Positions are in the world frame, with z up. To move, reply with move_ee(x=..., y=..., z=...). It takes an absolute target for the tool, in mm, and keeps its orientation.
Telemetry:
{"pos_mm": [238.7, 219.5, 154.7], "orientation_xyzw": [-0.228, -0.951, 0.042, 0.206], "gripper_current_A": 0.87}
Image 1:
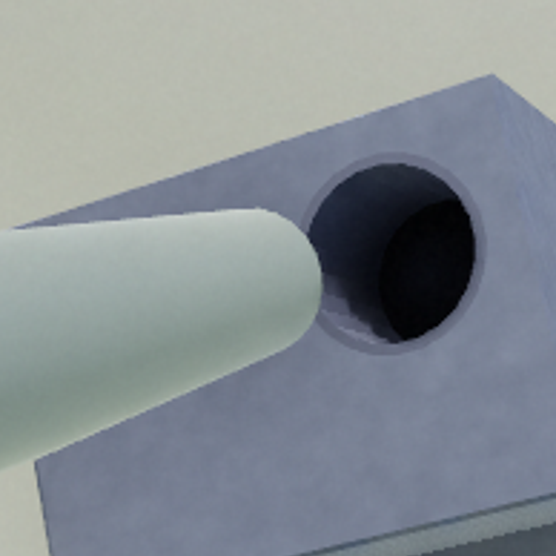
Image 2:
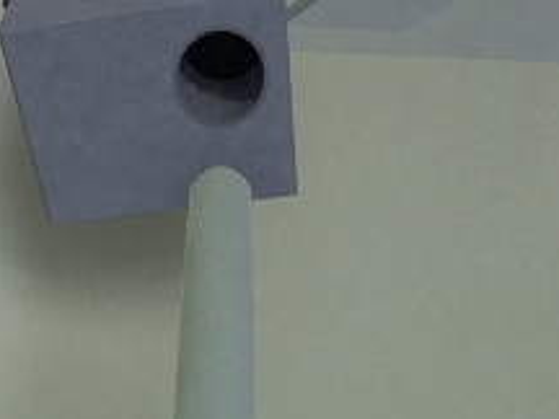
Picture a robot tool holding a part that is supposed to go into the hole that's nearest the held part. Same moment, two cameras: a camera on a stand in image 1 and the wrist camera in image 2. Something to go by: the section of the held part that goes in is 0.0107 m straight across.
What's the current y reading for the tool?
219.5 mm
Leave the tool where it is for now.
move_ee(x=238.7, y=219.5, z=154.7)
